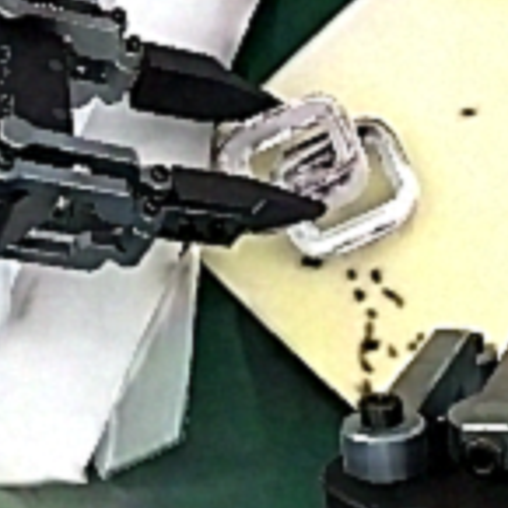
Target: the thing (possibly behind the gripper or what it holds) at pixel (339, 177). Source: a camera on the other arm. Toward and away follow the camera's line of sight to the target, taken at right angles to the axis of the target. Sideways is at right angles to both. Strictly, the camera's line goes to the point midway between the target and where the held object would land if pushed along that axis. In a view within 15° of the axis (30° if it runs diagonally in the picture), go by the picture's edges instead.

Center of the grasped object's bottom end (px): (296, 171)
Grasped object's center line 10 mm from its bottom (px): (286, 155)
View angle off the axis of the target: 30°
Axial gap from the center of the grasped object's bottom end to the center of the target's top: 10.0 mm
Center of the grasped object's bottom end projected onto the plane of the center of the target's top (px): (304, 183)
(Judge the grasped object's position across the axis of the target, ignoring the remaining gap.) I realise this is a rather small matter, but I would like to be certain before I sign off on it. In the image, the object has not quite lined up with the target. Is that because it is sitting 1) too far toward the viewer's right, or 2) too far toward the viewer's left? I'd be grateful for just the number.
2
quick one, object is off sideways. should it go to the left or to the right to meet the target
to the right
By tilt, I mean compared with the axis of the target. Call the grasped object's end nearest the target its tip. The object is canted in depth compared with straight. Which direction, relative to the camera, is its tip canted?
Toward the camera
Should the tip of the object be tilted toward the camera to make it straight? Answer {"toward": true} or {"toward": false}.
{"toward": false}
